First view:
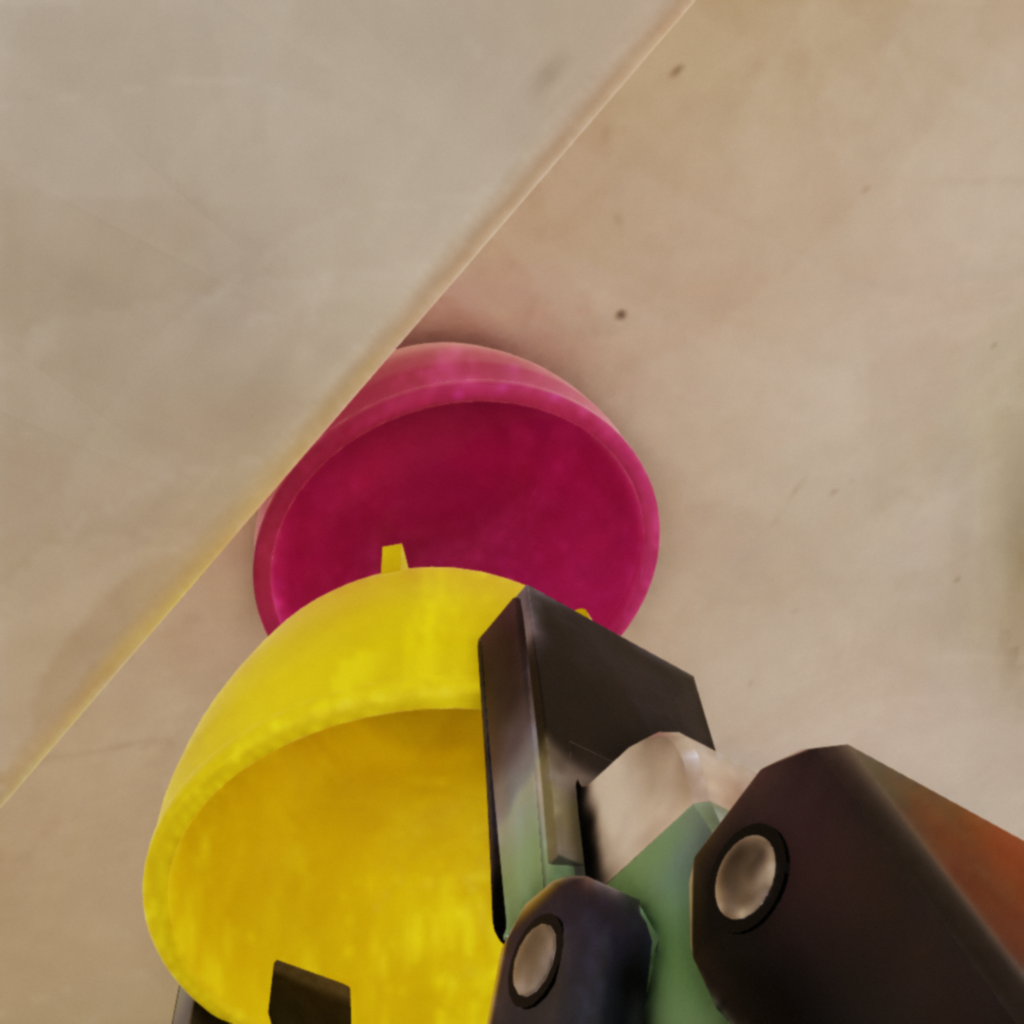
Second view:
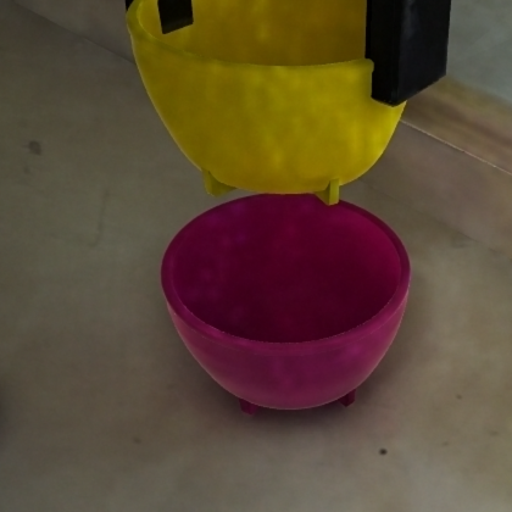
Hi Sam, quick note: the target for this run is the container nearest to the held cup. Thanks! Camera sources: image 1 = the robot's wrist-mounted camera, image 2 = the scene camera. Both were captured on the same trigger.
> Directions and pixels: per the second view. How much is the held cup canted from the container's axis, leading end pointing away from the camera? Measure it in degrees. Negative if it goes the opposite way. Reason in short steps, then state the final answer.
Leading end at (285, 163)
30 mm back along its center line: (278, 35)
If it were straight, that would be at (279, 43)
The difference has a component of 9.1 px away from the camera
At about 2.34 px/mm, that's 9.1 / 2.34 = 3.9 mm
Its back end leans asin(3.9 / 30) = 7° that way, so its leading end points towards the camera
=> -7
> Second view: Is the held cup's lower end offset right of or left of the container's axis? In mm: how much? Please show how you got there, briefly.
Leading end at (285, 163), container at (289, 263)
Gap along the axis ≈ 23.2 mm
Pushed straight in, it lands at (290, 240)
Its miss has a component of 2.7 px right
Scale that way ≈ 4.18 px/mm
Offset = 2.7 / 4.18 = 0.6 mm
=> 0.6 mm right
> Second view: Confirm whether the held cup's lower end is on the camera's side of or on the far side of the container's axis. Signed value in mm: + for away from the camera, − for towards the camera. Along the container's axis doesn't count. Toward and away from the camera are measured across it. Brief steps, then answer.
The second view: leading end at (285, 163), container at (289, 263)
The first view: leading end at (429, 683), container at (464, 571)
Let g be the gap along the axis, d the offset away from the second view's camera, and s the offset to the right in the second view
s ≈ 0.6 mm
In the second view it looks 23.2 mm out along the axis: 0.76 g + 0.65 d = 23.2
In the first view it looks -8.3 mm across the axis (right is positive): -0.98 d + 0.19 s = -8.3
Solving: g = 23.2 mm, d = 8.6 mm
=> +8.6
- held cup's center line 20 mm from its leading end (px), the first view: (434, 802)
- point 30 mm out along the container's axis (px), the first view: (507, 712)
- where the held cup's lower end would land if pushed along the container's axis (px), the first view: (403, 576)
